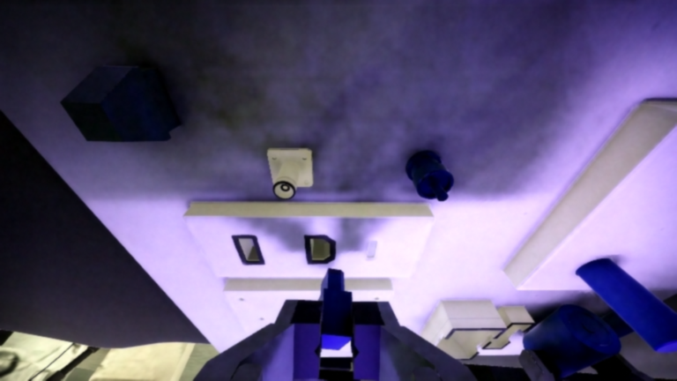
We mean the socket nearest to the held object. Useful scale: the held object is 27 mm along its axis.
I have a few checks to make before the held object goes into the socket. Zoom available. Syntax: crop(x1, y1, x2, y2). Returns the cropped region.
crop(220, 150, 410, 340)
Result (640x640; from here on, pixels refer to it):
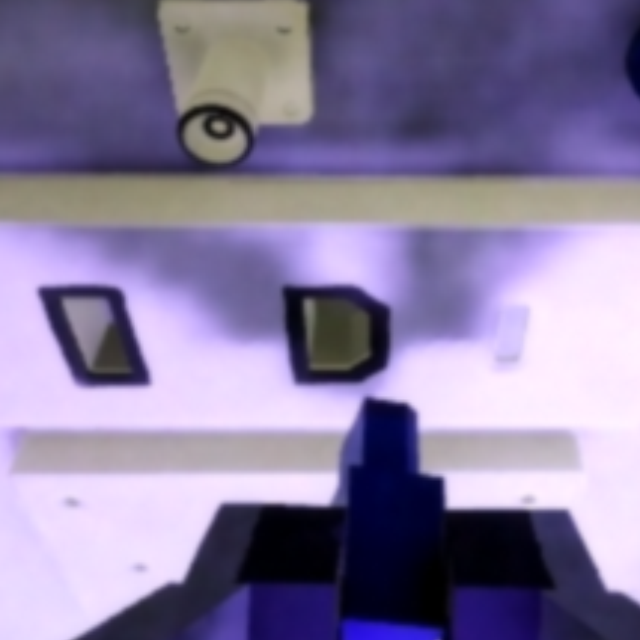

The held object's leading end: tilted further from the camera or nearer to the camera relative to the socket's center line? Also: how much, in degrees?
nearer, 6 deg

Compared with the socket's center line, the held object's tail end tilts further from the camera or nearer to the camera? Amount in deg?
further, 6 deg

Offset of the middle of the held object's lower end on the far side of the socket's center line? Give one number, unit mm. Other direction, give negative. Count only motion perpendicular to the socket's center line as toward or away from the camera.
4.4

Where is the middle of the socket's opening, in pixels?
(338,338)

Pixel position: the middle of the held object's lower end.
(379,427)

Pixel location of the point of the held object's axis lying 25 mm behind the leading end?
(373,630)

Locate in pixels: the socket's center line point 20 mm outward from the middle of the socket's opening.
(330,461)

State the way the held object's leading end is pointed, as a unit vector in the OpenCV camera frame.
[0.01, -0.67, 0.74]

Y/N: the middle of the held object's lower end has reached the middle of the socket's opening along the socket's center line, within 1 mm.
no

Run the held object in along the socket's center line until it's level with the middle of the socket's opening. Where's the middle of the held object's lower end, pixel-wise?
(379,356)
